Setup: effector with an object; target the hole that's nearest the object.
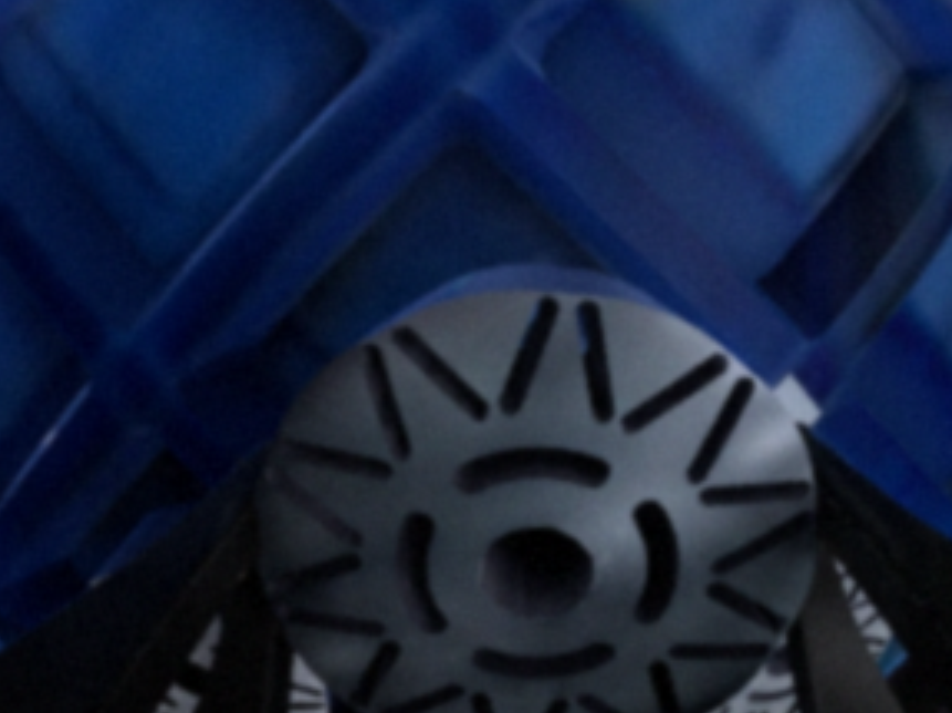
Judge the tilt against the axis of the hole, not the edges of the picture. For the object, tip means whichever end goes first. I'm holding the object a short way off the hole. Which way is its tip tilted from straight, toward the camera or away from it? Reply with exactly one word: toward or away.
away
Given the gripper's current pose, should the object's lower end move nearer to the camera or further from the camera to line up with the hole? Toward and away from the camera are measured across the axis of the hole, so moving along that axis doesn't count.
Nearer
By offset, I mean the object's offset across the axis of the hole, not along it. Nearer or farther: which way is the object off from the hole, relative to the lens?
Farther
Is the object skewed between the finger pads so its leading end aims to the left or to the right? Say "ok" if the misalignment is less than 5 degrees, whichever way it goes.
ok
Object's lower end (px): (535, 464)
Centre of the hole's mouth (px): (475, 404)
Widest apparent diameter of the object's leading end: 399 px
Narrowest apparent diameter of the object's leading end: 360 px
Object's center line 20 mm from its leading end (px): (535, 509)
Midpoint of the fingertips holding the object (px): (534, 470)
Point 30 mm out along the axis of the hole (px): (481, 459)
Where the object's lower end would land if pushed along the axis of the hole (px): (518, 406)
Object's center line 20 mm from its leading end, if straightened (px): (550, 516)
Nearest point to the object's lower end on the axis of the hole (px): (481, 462)
